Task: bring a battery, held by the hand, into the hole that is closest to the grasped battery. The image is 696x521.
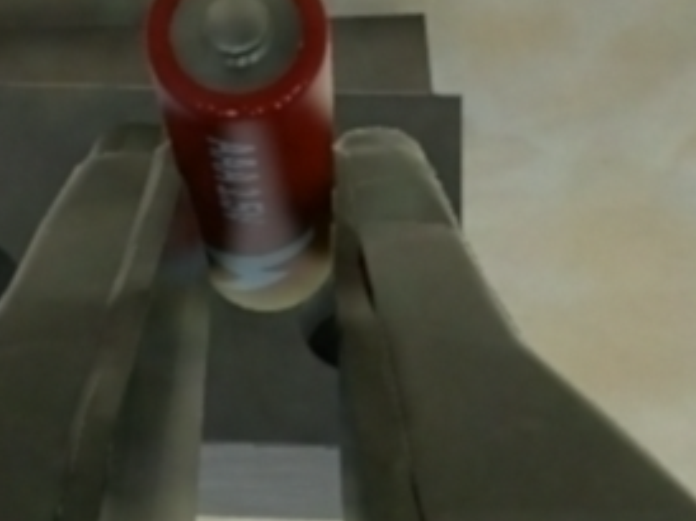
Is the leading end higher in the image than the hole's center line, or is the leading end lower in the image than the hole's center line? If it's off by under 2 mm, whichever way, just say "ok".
lower

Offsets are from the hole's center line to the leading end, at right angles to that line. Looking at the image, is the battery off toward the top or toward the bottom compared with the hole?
It's off toward the bottom of the image.

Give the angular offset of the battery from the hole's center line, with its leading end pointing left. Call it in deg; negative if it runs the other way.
0.2
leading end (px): (267, 244)
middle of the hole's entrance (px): (358, 310)
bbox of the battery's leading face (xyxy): [198, 177, 337, 313]
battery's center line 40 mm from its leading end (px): (239, 49)
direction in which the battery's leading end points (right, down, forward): [0.05, 0.43, 0.90]

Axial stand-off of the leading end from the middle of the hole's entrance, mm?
Can't tell exactly from nearly end-on: probably 29 to 50 mm. A look from the side would help.
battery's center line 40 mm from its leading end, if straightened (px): (236, 54)
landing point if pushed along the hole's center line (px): (286, 360)
